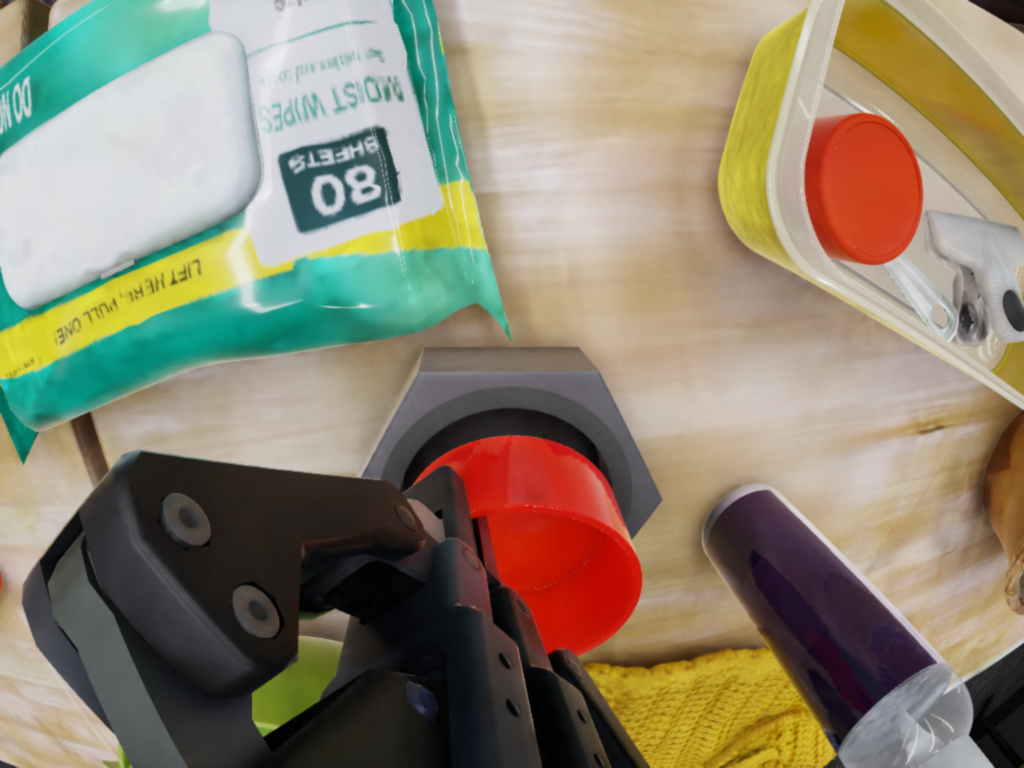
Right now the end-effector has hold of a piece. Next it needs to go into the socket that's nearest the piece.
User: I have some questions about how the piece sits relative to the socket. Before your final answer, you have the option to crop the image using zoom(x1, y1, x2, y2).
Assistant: zoom(360, 330, 710, 680)
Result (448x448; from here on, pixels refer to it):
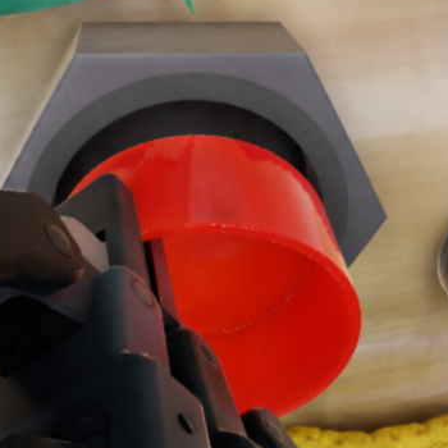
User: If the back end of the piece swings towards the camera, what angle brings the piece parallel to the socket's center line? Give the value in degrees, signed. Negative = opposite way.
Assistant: +8
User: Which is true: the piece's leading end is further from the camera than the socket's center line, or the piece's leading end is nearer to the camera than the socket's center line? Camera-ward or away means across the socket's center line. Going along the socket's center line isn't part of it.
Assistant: nearer
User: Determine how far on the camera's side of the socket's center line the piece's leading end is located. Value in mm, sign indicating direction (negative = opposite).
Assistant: +3.5
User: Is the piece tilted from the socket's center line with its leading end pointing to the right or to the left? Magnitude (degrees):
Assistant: 3° right
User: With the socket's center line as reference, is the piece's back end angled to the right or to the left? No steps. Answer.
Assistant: left
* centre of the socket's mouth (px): (188, 228)
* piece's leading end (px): (191, 246)
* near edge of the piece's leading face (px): (171, 133)
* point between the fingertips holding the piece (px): (95, 226)
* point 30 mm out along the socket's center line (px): (199, 292)
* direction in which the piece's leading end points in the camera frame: [-0.05, -0.45, 0.89]
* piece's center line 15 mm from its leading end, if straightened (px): (197, 279)
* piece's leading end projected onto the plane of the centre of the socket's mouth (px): (187, 218)
